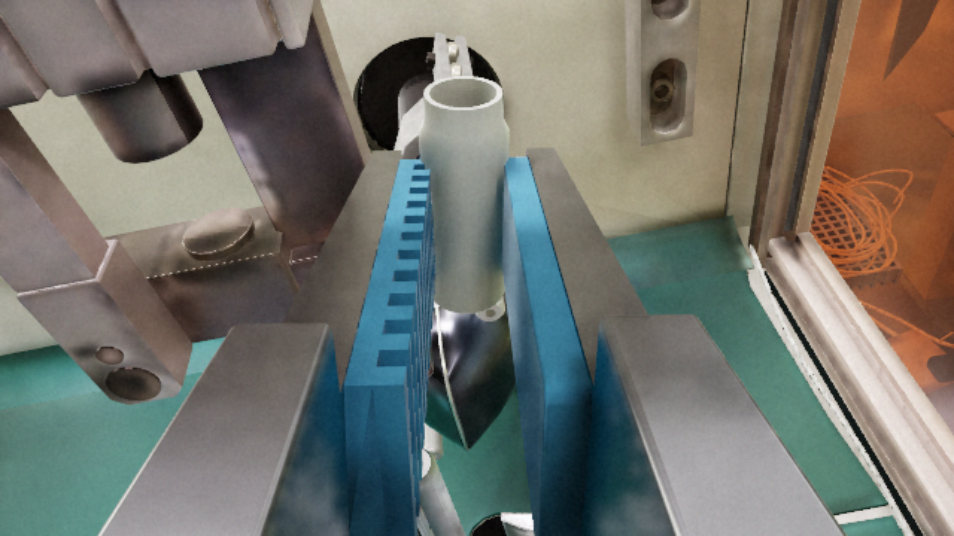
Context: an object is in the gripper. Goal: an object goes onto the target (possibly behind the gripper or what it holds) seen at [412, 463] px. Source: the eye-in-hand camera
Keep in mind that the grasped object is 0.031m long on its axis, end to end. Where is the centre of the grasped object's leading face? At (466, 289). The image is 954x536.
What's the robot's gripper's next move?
Tilt the object's top 10° left, pivoting on its bottom. Shift the object 16.5 mm left and 6.4 mm towards the camera. Then slide it straight on.
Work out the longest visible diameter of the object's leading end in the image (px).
76 px
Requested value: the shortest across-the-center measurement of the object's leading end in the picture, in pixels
50 px
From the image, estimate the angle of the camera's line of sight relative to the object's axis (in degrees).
49°
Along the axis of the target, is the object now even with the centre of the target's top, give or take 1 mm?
No
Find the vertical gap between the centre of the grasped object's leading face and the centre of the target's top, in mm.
27.3 mm
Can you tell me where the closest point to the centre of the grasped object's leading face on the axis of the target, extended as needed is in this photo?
(365, 360)
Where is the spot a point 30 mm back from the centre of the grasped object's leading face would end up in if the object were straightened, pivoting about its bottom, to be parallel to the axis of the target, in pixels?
(420, 110)
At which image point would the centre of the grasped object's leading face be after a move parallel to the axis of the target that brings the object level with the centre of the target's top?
(494, 398)
